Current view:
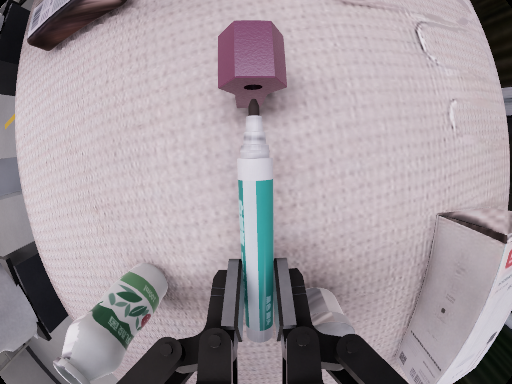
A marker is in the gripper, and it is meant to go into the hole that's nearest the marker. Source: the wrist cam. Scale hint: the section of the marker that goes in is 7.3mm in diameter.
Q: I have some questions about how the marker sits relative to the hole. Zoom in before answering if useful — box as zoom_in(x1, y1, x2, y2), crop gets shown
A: zoom_in(210, 50, 320, 160)
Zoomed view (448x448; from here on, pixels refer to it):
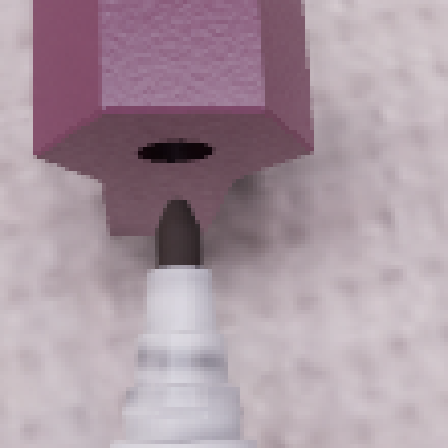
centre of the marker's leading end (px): (177, 199)
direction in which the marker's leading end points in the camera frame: [-0.03, -0.99, -0.17]
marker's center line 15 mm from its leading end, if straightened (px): (182, 333)
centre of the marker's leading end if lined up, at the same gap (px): (176, 204)
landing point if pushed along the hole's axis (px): (175, 145)

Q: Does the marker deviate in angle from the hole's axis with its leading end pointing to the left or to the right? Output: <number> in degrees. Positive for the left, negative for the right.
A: -1

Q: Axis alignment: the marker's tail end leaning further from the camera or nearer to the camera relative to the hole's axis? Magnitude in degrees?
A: 1 deg nearer

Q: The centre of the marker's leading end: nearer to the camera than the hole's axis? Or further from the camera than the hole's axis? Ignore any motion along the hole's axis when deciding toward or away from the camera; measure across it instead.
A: nearer
